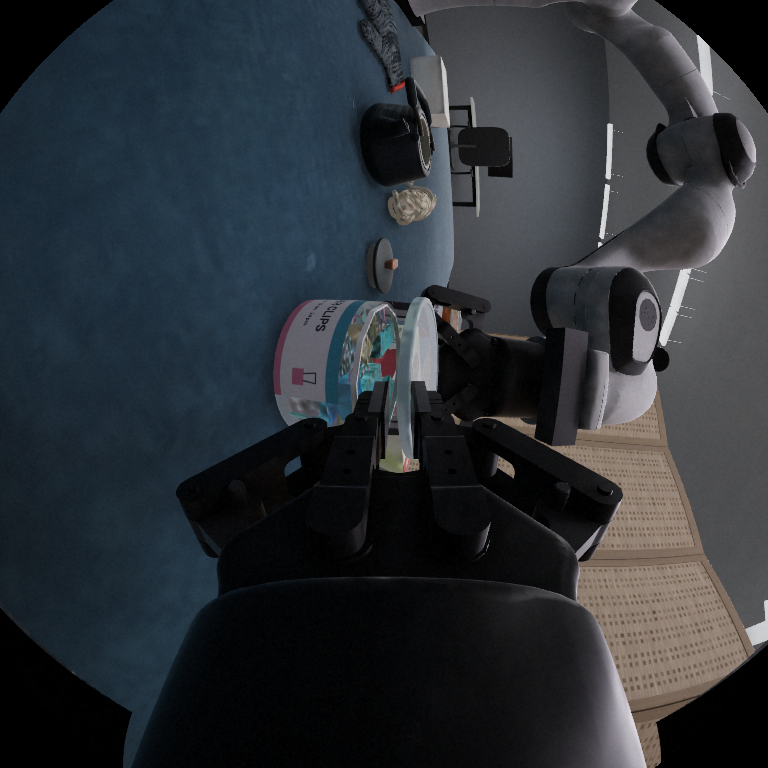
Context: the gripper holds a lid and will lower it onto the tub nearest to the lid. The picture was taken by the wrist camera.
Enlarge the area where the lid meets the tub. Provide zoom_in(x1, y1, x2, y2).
zoom_in(210, 270, 470, 530)
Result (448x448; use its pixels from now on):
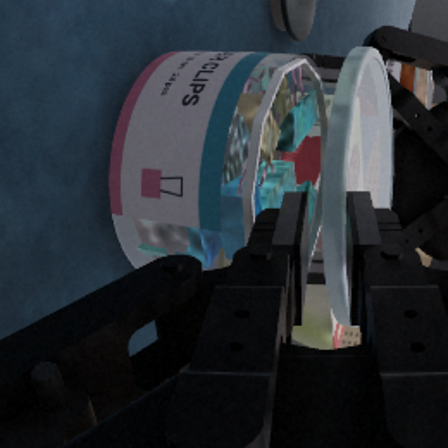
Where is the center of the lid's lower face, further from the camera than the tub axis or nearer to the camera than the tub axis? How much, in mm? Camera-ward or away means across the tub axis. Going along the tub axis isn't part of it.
Unclear from this view: somewhere between 13 mm nearer and 3 mm nearer. A closer look or another angle would help.
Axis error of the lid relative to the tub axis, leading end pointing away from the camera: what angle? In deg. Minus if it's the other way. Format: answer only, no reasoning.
0
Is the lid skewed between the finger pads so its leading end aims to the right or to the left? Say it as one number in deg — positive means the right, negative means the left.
-75
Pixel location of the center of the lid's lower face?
(358, 186)
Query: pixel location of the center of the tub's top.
(298, 181)
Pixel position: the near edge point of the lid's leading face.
(322, 182)
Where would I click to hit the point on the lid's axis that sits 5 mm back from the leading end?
(371, 187)
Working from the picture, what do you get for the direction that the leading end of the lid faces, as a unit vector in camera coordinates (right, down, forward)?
[-0.95, -0.05, 0.30]
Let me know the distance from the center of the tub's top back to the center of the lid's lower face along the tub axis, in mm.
25
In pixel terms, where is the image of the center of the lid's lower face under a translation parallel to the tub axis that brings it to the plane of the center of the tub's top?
(294, 180)
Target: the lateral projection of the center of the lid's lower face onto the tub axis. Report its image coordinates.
(360, 187)
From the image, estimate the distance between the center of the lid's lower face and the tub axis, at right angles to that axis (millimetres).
5
